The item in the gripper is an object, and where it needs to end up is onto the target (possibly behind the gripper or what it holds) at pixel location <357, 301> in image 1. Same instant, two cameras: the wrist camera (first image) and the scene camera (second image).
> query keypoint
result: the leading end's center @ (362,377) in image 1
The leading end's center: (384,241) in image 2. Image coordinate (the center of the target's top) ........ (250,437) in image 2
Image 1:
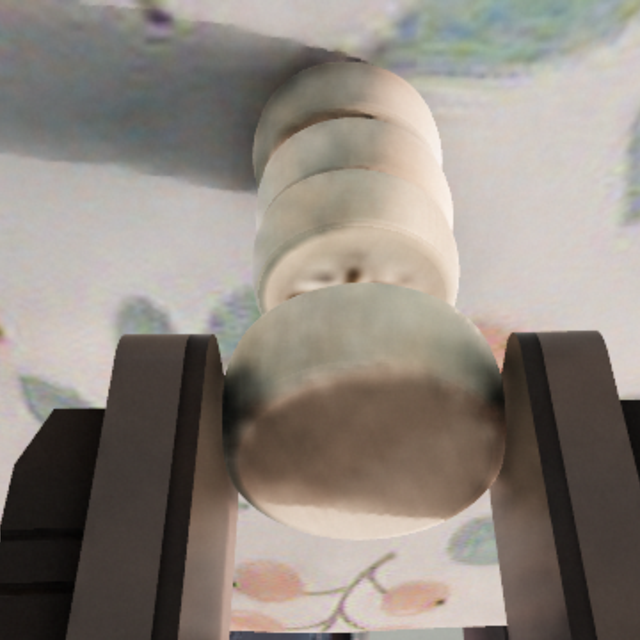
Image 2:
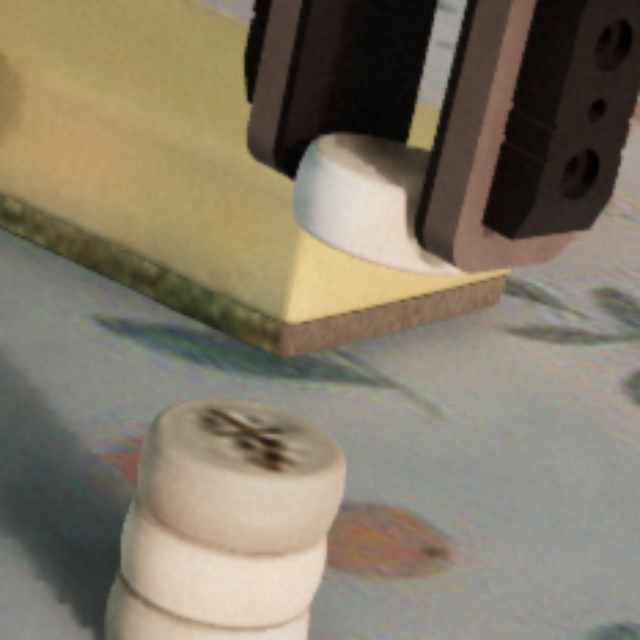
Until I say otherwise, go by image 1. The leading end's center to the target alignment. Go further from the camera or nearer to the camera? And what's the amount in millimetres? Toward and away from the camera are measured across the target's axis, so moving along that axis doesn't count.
16 mm further
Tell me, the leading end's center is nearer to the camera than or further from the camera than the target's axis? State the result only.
nearer
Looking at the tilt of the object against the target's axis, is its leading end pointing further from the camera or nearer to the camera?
further
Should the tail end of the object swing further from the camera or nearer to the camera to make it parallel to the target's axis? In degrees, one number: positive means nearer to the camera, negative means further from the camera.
-4
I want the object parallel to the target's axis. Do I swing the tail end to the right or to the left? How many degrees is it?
0 deg
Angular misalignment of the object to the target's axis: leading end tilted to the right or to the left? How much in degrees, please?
0 deg
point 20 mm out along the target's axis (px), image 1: (361,439)
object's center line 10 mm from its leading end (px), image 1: (366,464)
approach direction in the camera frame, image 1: [-0.07, -0.81, 0.59]
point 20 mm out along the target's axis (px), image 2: (283,286)
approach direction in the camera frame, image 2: [-0.25, 0.91, 0.32]
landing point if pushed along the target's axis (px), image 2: (342,419)
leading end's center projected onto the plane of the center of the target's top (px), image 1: (356,197)
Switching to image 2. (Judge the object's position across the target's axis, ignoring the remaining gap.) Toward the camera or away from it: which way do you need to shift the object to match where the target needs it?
Toward
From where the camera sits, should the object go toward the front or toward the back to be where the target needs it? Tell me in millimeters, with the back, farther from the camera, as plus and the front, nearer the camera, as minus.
-12 mm
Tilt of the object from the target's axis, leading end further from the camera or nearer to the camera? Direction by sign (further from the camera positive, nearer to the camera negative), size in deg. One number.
-3
